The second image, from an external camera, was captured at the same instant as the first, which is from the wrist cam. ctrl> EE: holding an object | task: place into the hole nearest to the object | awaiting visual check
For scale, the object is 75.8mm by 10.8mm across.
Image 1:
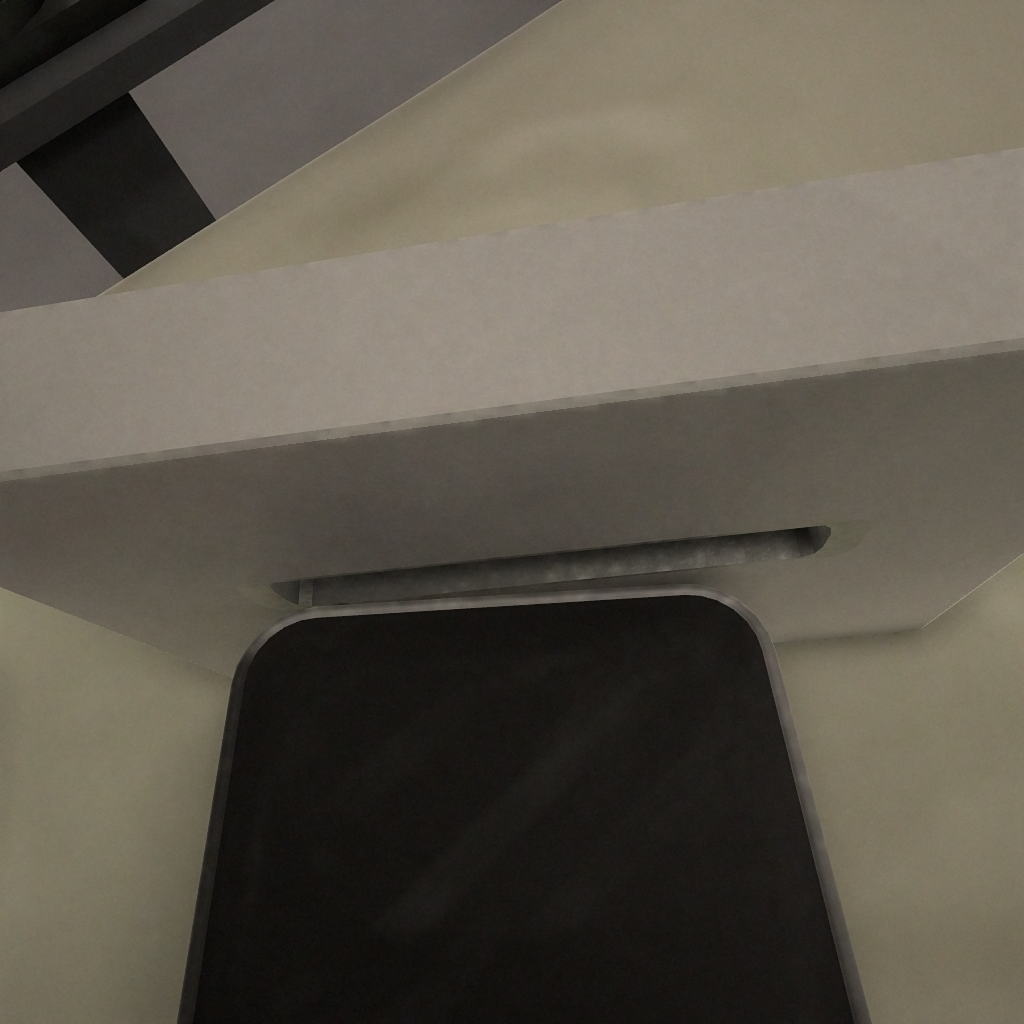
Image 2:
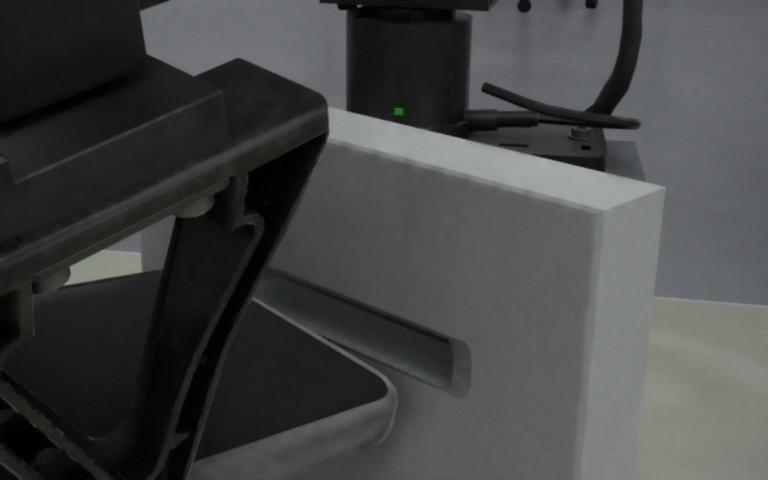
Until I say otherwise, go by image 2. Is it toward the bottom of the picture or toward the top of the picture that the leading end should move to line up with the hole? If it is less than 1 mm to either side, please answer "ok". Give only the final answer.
up
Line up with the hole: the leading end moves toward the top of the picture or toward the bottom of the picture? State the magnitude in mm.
3.6 mm up
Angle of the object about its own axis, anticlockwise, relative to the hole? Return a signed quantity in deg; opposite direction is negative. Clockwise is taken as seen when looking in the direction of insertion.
-7
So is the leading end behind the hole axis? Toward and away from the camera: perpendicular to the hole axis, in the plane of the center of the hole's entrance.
yes
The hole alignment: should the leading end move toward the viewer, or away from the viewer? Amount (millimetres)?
10.7 mm toward
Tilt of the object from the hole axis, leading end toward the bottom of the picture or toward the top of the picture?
down
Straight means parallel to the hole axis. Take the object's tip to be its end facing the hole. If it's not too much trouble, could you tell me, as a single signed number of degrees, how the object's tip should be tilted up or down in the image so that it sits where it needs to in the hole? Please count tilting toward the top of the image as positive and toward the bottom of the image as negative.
+5°
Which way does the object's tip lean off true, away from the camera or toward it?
Away
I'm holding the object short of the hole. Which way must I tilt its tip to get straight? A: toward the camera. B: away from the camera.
A
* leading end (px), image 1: (501, 603)
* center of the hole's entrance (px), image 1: (541, 569)
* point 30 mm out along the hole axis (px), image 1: (557, 801)
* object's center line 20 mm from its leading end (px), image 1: (507, 738)
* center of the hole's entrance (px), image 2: (323, 313)
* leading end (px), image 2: (296, 340)
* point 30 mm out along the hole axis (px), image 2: (218, 353)
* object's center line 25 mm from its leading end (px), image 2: (212, 362)
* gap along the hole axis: 1.6 mm
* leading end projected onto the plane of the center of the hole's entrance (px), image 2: (302, 338)
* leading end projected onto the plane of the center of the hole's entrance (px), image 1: (500, 593)
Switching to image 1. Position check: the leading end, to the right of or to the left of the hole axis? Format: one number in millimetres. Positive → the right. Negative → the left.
-6.1
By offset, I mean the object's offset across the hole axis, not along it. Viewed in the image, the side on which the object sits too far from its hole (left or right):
Left
